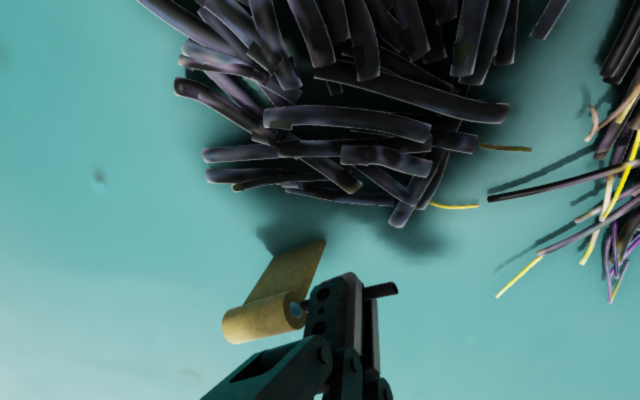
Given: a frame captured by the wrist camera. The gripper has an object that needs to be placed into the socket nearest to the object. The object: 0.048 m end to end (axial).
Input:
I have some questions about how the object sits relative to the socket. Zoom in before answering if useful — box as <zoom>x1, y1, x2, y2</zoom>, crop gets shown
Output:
<zoom>240, 250, 340, 350</zoom>
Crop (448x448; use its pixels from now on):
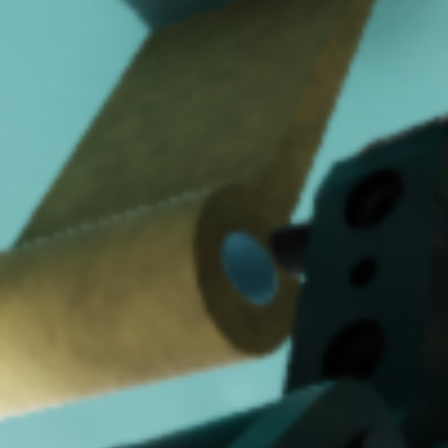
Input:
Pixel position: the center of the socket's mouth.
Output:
[249, 267]
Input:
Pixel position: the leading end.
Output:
[288, 251]
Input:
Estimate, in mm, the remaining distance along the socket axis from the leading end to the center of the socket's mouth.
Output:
3.6 mm
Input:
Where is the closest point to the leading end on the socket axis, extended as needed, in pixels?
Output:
[275, 261]
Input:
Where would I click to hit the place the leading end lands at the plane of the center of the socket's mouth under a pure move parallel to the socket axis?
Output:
[262, 258]
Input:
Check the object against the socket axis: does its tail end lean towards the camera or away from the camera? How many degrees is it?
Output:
Towards, 2°
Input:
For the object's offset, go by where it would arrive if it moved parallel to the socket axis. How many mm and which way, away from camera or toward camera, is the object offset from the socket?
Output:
2.6 mm away from the camera.
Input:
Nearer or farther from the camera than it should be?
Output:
farther
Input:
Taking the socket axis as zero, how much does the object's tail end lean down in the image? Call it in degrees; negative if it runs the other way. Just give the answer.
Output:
+3
